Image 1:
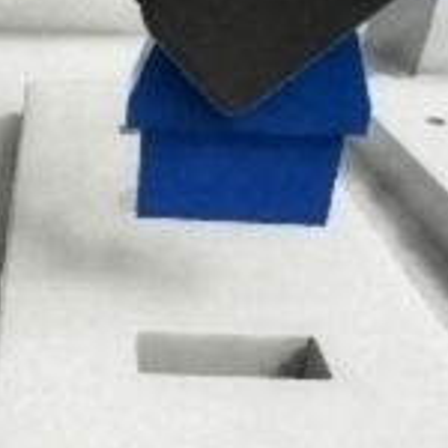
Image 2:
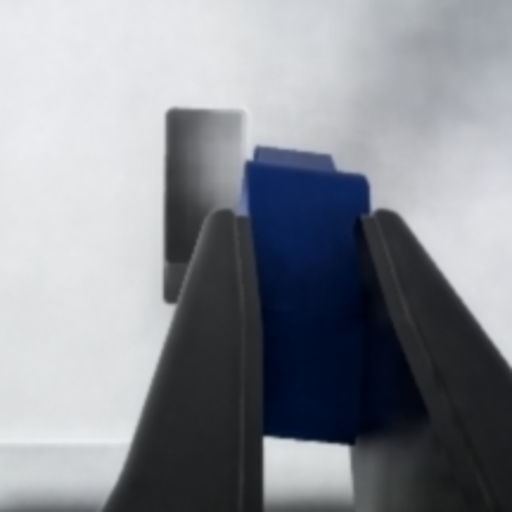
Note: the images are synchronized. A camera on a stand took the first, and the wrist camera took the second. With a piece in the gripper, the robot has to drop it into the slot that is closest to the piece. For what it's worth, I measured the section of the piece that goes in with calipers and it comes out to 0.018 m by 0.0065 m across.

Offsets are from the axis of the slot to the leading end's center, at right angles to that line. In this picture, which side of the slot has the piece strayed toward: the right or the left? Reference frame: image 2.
It has strayed toward the right.
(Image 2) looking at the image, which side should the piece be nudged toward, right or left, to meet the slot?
left
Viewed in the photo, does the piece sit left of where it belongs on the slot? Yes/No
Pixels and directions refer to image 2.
No
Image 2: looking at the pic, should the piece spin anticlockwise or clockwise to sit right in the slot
anticlockwise
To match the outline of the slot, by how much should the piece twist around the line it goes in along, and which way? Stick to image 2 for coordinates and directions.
Anticlockwise, 7°.
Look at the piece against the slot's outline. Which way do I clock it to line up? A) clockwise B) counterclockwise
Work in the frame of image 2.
B
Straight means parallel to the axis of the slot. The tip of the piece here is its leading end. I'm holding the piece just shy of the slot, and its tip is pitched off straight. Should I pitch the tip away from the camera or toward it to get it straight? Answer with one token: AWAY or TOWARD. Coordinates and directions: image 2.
TOWARD
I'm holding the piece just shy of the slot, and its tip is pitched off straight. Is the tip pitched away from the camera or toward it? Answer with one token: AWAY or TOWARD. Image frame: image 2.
AWAY
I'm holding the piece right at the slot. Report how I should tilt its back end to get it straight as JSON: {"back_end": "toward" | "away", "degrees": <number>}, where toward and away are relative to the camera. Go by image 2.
{"back_end": "away", "degrees": 2}
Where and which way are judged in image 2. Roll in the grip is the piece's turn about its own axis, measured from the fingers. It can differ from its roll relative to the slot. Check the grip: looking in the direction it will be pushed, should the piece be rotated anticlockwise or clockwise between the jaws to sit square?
It should be rotated anticlockwise between the jaws.
